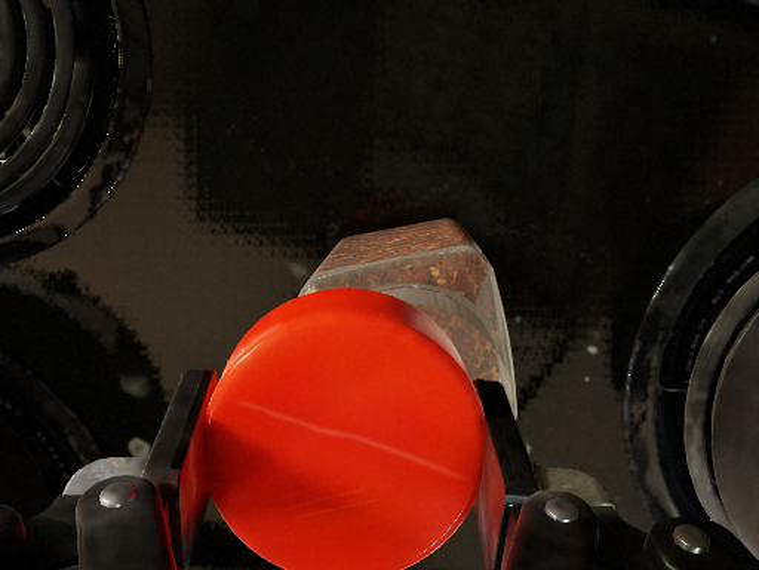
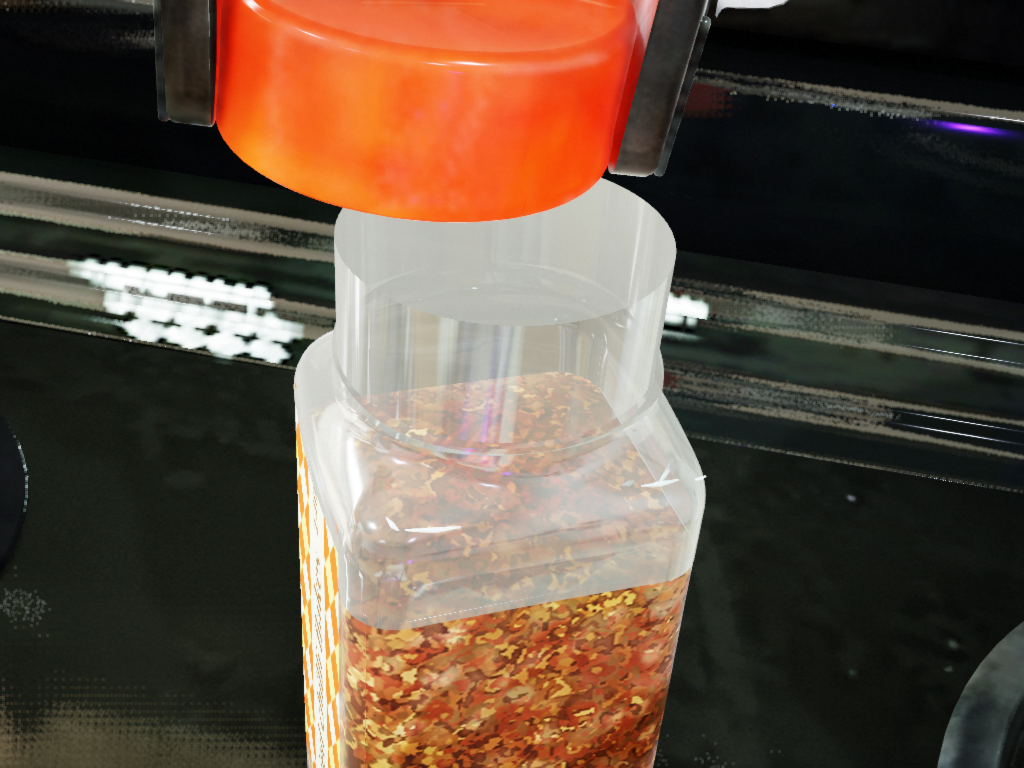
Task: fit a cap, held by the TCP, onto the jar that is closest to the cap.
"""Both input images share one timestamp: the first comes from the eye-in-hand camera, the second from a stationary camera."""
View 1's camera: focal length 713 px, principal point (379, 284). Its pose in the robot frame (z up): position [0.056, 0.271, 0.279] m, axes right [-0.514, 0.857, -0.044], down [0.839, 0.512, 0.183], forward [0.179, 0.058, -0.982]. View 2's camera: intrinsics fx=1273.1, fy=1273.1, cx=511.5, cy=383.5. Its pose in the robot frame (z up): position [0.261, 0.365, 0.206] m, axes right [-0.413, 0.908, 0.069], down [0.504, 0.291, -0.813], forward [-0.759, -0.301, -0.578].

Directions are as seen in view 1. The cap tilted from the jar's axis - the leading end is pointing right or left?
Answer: left
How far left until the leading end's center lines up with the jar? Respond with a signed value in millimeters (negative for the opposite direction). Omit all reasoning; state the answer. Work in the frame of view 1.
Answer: -13.8
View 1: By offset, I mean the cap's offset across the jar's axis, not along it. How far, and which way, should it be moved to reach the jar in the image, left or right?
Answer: 13.8 mm right
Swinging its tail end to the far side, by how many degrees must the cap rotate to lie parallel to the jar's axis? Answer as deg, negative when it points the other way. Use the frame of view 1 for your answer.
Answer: -1
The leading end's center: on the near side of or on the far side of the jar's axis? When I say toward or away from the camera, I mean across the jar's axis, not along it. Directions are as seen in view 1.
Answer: near side
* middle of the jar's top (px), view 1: (406, 405)
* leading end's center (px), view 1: (345, 410)
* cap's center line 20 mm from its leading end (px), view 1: (344, 449)
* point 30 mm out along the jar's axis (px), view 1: (405, 458)
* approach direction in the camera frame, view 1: [0.04, -0.18, 0.98]
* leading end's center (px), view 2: (416, 127)
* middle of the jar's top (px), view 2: (506, 231)
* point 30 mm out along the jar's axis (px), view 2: (521, 33)
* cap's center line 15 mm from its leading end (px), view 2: (427, 25)
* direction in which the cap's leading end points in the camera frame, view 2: [-0.15, 0.80, 0.58]
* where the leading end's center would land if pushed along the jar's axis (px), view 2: (413, 218)
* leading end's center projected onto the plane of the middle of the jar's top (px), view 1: (351, 388)
